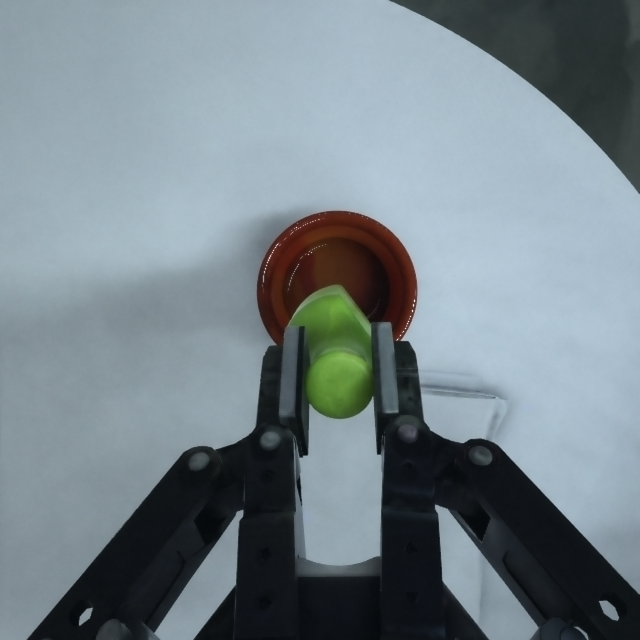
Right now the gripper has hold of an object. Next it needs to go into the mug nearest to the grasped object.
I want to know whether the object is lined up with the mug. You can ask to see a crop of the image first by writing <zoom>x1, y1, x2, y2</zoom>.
<zoom>160, 160, 500, 500</zoom>
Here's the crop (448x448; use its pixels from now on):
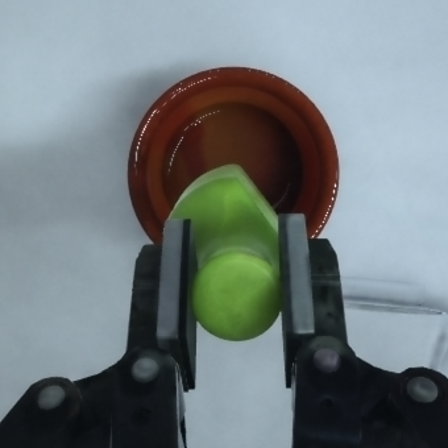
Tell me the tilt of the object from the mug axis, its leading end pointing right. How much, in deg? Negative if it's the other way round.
1
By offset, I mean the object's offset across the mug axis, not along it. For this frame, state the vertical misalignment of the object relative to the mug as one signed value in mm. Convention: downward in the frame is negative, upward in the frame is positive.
-12.4 mm
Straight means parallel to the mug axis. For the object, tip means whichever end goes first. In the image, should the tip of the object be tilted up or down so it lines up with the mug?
down
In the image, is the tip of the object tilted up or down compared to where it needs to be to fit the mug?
up
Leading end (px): (235, 204)
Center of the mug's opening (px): (232, 174)
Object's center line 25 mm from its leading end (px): (235, 216)
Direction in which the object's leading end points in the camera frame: [0.04, -0.18, 0.98]
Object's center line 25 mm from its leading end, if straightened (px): (236, 208)
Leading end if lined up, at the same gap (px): (232, 174)
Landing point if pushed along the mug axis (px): (235, 203)
